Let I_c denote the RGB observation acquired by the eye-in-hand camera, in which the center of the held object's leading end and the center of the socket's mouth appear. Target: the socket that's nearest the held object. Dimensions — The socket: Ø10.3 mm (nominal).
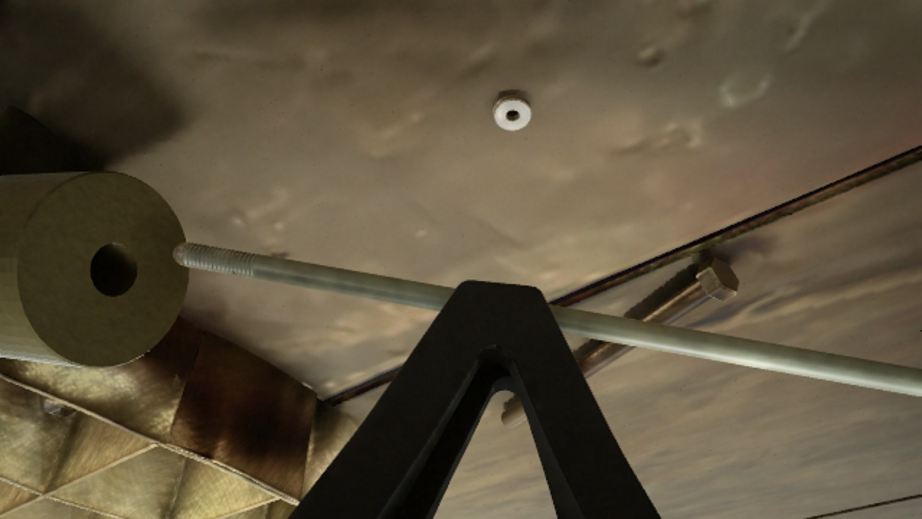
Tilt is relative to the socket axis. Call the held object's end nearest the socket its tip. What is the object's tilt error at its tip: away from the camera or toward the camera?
The tip is off by 20° toward the camera.
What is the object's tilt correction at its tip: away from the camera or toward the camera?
The tip needs 20° away from the camera.
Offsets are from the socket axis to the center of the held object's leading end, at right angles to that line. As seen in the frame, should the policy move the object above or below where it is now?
Below
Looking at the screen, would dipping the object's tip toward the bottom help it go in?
Yes
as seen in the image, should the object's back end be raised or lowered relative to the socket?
it should be raised.
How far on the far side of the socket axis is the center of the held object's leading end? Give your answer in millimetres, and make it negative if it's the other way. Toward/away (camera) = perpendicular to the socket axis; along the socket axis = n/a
+2.6
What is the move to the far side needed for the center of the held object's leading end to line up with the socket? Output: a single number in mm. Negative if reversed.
-2.6
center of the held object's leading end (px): [176, 252]
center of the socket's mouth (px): [114, 269]
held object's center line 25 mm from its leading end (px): [304, 274]
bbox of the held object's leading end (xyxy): [170, 241, 182, 263]
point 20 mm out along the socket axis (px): [192, 273]
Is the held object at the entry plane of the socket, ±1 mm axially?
no
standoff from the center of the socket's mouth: 13.0 mm
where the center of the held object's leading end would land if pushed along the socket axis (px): [127, 251]
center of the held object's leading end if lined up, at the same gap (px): [164, 271]
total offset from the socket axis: 4.5 mm
